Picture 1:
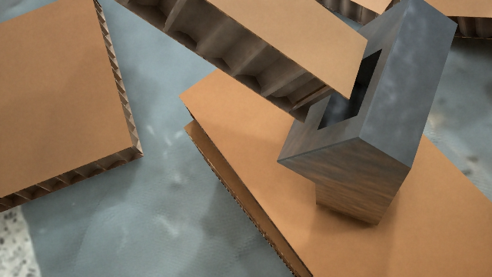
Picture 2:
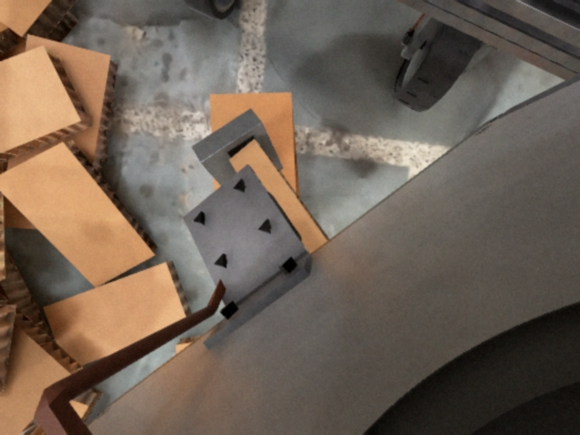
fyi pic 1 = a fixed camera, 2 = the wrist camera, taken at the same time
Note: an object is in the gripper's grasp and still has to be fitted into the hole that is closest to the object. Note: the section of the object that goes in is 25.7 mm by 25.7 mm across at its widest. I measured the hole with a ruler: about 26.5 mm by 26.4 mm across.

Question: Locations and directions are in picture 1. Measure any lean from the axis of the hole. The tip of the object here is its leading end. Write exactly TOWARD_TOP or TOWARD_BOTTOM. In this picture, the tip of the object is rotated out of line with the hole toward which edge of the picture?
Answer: TOWARD_BOTTOM

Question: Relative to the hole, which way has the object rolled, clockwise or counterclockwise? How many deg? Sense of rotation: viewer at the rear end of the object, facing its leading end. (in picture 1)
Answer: counterclockwise, 9.5°

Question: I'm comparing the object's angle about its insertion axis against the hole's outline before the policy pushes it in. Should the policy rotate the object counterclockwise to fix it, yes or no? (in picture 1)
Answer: No.

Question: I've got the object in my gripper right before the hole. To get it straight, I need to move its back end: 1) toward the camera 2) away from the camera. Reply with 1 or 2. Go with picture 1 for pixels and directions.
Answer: 2

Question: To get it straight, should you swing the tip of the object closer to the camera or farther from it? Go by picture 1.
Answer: closer
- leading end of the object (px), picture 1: (334, 83)
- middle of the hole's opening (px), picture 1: (348, 91)
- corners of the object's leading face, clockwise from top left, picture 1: (322, 70), (367, 40), (349, 99), (303, 123)
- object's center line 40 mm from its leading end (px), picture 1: (241, 17)
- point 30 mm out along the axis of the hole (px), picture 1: (277, 47)
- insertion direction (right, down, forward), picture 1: [0.85, 0.47, 0.23]
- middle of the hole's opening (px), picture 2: (247, 153)
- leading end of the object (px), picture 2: (250, 158)
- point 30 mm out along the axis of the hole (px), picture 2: (263, 177)
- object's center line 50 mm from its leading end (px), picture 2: (277, 199)
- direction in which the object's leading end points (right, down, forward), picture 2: [-0.46, -0.70, 0.55]
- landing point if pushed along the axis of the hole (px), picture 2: (247, 154)
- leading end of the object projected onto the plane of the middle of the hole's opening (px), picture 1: (347, 91)
